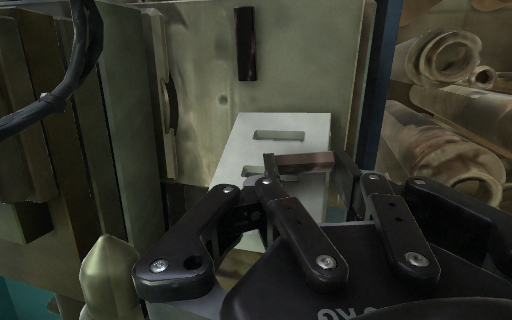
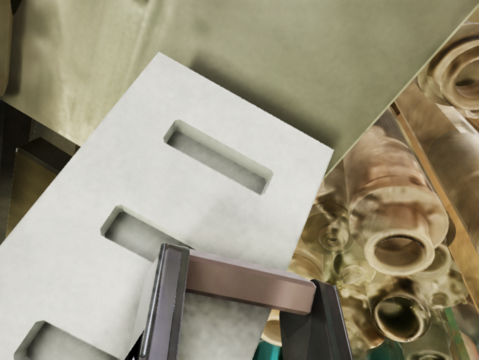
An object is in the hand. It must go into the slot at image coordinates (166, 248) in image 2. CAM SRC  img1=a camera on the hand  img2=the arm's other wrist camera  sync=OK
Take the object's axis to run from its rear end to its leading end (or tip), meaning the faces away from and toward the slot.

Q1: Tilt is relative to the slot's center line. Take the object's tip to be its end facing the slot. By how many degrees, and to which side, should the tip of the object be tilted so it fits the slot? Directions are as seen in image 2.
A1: 5° to the right
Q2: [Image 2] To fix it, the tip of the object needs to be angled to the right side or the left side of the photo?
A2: It needs to be angled to the right side.
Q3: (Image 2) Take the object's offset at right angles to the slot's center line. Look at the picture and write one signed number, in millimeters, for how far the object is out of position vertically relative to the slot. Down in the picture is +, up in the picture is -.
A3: +8 mm
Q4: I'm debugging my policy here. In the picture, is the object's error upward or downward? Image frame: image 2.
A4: Downward
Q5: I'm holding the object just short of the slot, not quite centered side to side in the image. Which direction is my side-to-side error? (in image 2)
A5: Rightward.
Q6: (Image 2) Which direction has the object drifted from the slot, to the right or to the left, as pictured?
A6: It has drifted to the right.
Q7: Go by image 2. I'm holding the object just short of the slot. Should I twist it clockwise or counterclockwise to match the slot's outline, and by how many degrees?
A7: Clockwise, 15 degrees.
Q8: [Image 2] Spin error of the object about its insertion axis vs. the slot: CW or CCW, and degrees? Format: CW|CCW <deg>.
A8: CCW 15
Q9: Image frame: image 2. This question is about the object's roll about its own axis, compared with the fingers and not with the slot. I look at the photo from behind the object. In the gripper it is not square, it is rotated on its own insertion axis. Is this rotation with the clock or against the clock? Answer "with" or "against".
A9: against
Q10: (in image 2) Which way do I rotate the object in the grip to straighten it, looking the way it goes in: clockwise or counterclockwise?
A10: clockwise
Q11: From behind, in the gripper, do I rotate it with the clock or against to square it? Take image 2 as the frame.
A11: with
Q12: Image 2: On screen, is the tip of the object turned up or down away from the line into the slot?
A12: up
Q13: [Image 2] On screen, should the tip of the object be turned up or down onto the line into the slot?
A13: down
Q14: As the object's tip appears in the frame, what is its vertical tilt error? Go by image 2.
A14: Tip tilted up
